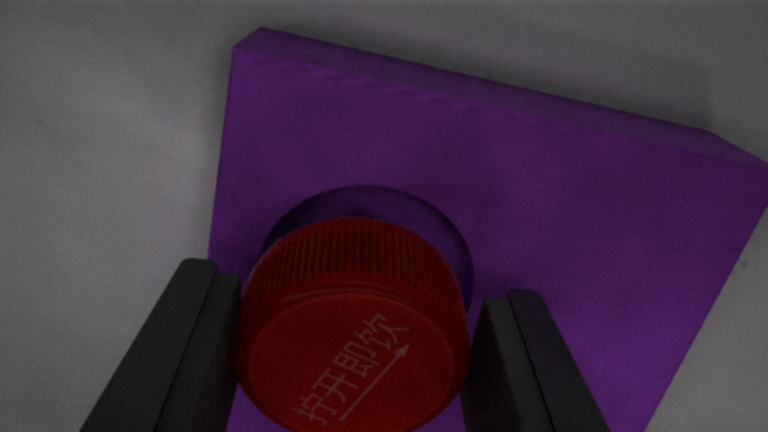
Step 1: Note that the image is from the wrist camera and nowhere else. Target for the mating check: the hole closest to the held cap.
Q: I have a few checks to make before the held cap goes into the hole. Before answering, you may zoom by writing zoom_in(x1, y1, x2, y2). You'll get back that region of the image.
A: zoom_in(150, 0, 560, 410)
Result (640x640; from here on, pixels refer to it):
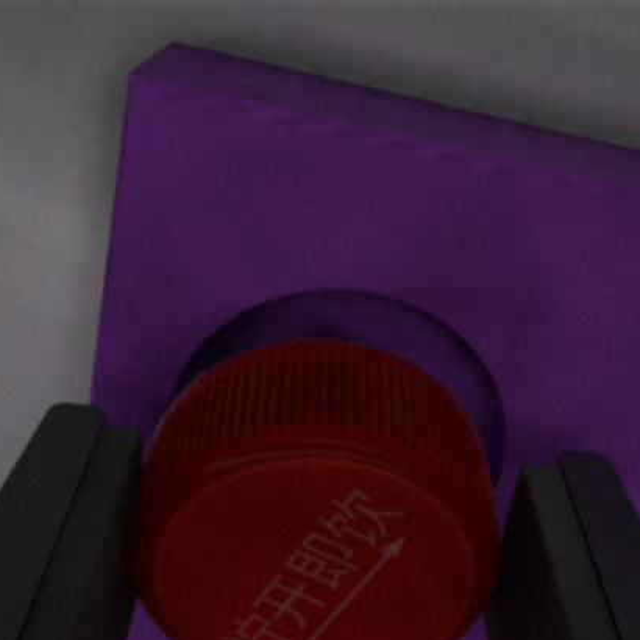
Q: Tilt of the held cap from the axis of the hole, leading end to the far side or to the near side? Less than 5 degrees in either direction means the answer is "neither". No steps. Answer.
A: near side
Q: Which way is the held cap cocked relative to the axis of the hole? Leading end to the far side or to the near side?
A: near side
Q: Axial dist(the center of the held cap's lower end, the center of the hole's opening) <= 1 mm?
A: no
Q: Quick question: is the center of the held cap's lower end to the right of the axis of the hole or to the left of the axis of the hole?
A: left
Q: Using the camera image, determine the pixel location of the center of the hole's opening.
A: (336, 447)
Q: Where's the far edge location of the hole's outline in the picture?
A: (330, 583)
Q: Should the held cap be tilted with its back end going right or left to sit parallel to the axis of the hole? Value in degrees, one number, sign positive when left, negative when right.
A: 0.7
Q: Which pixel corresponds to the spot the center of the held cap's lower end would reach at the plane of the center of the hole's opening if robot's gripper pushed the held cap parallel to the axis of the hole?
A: (321, 409)
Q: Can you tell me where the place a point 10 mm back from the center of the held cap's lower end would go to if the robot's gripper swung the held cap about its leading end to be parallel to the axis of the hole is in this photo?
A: (314, 547)
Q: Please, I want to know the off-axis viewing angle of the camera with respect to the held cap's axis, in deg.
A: 40.3
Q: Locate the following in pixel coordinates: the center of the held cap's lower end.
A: (317, 477)
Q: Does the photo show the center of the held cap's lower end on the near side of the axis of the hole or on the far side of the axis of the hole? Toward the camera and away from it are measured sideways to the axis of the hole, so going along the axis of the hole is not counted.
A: near side
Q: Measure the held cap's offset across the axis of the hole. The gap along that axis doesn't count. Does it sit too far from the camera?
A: No.
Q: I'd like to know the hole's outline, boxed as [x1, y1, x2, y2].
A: [164, 289, 506, 582]
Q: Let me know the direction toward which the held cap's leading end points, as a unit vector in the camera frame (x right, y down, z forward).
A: [-0.02, -0.52, 0.85]
